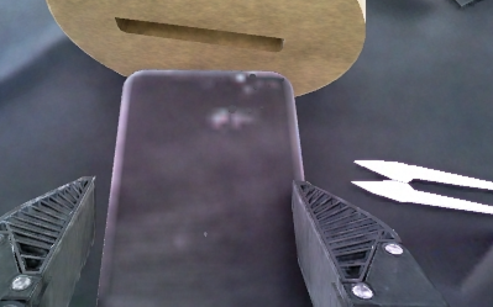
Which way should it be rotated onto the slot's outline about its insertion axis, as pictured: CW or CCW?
CCW
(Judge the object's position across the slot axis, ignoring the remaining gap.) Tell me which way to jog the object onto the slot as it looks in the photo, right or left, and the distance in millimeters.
Left, 8 millimeters
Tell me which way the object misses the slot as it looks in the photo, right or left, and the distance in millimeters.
Right, 8 millimeters
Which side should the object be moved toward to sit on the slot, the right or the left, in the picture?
left
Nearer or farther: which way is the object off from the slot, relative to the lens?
Farther
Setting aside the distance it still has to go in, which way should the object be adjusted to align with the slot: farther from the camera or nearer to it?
Nearer
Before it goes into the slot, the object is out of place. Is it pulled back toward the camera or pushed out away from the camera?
Pushed out
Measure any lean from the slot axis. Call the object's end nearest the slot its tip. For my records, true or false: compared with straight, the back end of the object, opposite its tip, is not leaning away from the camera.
True
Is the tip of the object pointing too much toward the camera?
No
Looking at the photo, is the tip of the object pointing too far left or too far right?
It's pointing too far left.
